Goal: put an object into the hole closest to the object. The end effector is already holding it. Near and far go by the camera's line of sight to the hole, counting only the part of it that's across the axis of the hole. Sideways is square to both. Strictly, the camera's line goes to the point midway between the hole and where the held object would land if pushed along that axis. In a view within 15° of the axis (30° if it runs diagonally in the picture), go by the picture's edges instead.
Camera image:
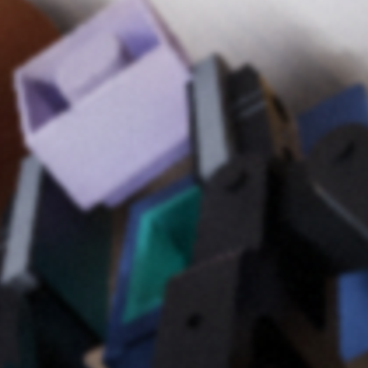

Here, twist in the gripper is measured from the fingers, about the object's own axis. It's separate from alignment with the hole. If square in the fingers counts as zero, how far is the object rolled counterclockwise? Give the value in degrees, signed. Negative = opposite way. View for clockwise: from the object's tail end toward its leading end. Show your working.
Across its leading end, its midline runs from [98, 178] to [204, 103]
Square in the fingers, that would run from [97, 170] to [206, 110]
So it's rolled about 13° counterclockwise
Final answer: 13
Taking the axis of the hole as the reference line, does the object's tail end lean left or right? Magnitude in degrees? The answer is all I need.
3° left
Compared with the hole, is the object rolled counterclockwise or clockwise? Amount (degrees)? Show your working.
Across its leading end, its midline runs from [98, 178] to [204, 103]
Matched to the hole, that would run from [97, 170] to [206, 111]
So it's rolled about 14° counterclockwise
Final answer: 14° counterclockwise
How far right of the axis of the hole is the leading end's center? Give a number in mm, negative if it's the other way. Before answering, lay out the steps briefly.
Leading end at [151, 140], hole at [209, 224]
Gap along the axis ≈ 23.3 mm
Pushed straight in, it lands at [210, 223]
Its miss has a component of 1.4 px right
Scale that way ≈ 4.79 px/mm
Offset = 1.4 / 4.79 = 0.3 mm
Final answer: 0.3
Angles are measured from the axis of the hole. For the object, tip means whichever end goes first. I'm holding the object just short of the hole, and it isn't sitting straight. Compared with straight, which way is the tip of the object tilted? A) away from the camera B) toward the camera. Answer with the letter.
A
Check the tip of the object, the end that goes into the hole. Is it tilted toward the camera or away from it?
Away from it
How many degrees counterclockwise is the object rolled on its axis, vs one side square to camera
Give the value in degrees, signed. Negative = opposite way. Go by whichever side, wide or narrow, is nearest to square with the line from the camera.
-8
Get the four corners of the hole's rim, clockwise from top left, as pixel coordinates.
[151, 216], [273, 150], [276, 234], [136, 308]
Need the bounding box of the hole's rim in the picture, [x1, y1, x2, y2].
[136, 150, 276, 308]
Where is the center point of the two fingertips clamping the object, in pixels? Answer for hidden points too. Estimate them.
[148, 155]
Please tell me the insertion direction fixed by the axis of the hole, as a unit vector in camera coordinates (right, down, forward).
[0.51, 0.82, 0.27]
